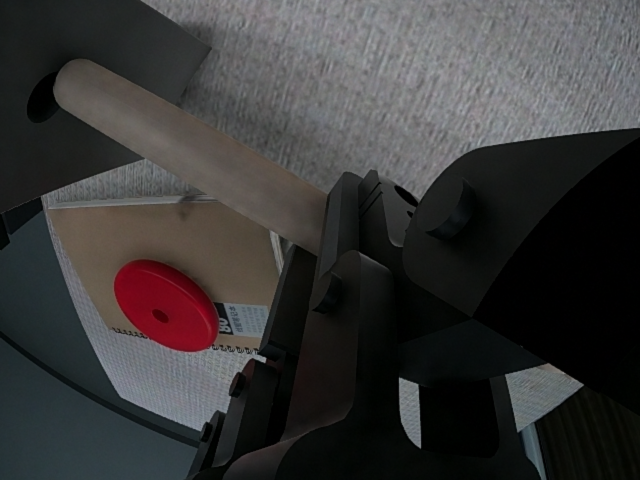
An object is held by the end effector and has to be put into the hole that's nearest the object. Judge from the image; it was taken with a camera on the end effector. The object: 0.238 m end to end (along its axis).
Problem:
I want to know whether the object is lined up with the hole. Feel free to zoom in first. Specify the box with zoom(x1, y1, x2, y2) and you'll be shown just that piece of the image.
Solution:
zoom(0, 40, 250, 290)
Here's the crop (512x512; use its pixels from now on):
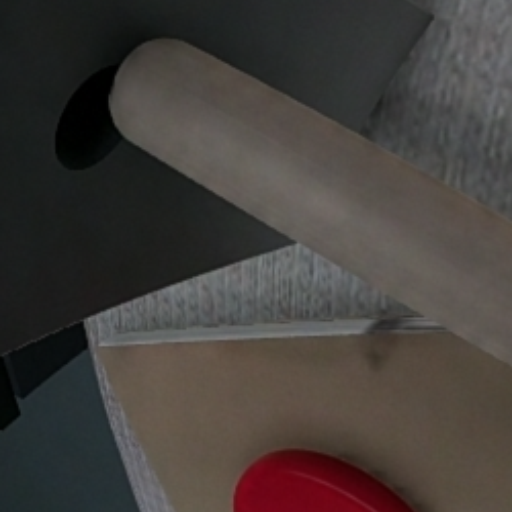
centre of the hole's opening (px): (98, 118)
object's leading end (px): (135, 79)
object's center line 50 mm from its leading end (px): (420, 231)
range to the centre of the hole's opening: 10.4 cm
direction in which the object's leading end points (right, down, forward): [-0.85, -0.47, -0.22]
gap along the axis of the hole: 2 mm
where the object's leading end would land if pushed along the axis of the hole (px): (129, 74)

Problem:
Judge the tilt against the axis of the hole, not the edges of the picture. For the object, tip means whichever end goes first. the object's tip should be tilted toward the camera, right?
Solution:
yes

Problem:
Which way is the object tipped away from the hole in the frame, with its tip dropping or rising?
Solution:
dropping

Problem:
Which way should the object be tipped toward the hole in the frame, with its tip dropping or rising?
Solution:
rising
